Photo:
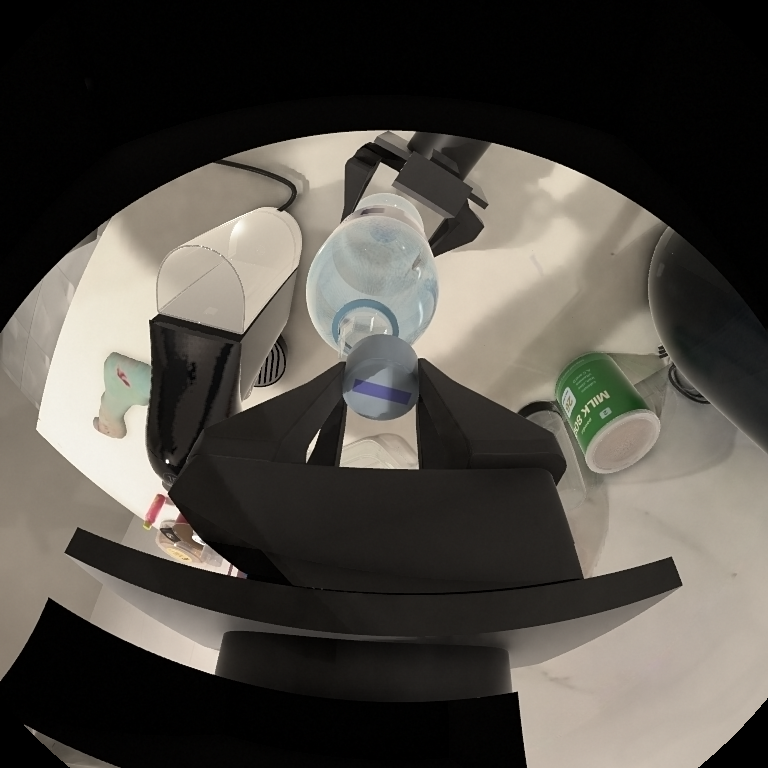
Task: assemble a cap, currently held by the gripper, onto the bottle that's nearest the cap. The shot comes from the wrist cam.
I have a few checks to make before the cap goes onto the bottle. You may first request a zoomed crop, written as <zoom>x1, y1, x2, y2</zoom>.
<zoom>310, 250, 470, 410</zoom>
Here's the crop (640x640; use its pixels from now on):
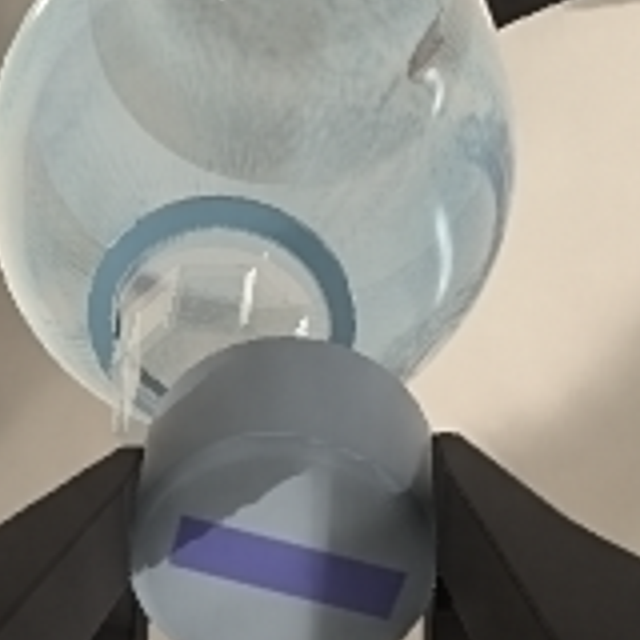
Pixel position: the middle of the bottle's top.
(205, 405)
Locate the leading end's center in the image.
(289, 465)
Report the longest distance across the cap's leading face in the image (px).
290 px
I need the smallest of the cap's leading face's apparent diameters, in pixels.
244 px
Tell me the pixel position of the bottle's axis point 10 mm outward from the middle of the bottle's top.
(196, 455)
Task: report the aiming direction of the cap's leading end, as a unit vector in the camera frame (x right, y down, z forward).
[0.04, -0.58, 0.81]
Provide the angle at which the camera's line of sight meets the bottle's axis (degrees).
32 deg
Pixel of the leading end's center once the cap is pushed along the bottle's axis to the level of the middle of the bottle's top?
(296, 377)
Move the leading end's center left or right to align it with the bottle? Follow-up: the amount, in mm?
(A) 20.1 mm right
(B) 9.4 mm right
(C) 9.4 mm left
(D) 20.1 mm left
C
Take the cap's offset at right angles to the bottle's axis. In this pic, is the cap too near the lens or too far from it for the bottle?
Too near
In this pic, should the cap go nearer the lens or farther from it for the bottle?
Farther
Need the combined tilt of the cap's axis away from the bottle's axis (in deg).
1 deg
